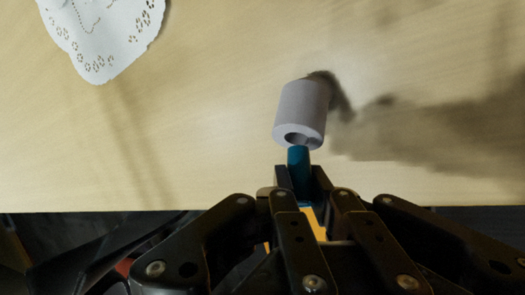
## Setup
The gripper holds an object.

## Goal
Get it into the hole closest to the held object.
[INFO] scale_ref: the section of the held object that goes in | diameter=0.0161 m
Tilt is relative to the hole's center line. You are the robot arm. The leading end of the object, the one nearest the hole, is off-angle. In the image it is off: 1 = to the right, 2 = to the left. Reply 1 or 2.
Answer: 2
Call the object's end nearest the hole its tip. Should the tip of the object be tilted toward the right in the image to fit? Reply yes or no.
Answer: yes
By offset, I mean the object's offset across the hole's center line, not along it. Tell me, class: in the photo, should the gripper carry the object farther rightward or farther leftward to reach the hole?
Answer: It should carry it farther leftward.
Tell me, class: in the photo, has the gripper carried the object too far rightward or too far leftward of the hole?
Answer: It has carried it too far rightward.
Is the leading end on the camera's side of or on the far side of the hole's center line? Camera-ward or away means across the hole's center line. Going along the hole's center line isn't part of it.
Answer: Camera's side
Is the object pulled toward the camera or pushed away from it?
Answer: pulled
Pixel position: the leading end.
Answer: [298, 149]
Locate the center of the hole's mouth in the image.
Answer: [296, 139]
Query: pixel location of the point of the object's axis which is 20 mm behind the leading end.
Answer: [299, 179]
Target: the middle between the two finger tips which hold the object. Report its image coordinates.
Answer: [296, 179]
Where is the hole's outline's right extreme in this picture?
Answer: [309, 141]
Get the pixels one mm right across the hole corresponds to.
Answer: 1.5
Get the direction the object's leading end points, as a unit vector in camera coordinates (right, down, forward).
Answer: [0.02, -0.92, 0.40]
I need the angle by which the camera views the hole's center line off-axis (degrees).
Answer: 61
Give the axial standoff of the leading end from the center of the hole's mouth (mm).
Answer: 9.2
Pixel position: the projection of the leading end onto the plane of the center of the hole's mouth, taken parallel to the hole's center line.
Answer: [300, 136]
